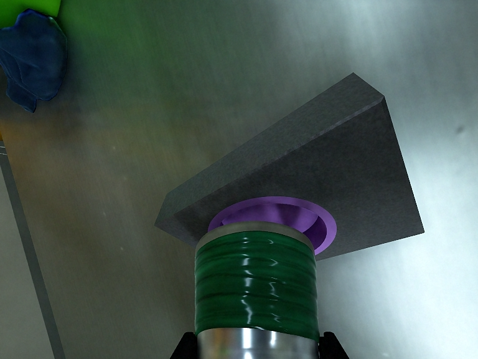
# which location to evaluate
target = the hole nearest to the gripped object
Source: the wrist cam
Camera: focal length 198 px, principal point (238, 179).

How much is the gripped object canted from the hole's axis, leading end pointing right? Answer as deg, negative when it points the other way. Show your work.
Leading end at (253, 254)
30 mm back along its center line: (255, 328)
If it were straight, that would be at (255, 328)
The difference has a component of 0.1 px right
At about 2.57 px/mm, that's 0.1 / 2.57 = 0.0 mm
Its back end leans asin(0.0 / 30) = 0° that way
=> 0

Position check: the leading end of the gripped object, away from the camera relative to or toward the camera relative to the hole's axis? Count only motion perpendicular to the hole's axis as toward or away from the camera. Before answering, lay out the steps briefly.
Leading end at (253, 254), hole at (270, 238)
Gap along the axis ≈ 11.6 mm
Pushed straight in, it lands at (253, 233)
Its miss has a component of 4.7 px toward the camera
Scale that way ≈ 0.97 px/mm
Offset = 4.7 / 0.97 = 4.8 mm
=> Toward

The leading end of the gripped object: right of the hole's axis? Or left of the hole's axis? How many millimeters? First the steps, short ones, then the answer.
Leading end at (253, 254), hole at (270, 238)
Gap along the axis ≈ 11.6 mm
Pushed straight in, it lands at (253, 233)
Its miss has a component of 16.4 px left
Scale that way ≈ 1.83 px/mm
Offset = 16.4 / 1.83 = 9.0 mm
=> Left, 9.0 mm

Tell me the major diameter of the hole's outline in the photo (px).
110 px

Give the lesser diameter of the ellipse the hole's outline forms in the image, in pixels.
58 px

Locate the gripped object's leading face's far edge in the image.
(256, 278)

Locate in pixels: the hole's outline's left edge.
(217, 239)

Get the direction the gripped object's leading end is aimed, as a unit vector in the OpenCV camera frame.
[0.04, -0.67, 0.74]

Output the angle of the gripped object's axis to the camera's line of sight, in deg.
63°

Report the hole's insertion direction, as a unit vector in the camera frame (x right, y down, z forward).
[0.03, -0.69, 0.73]
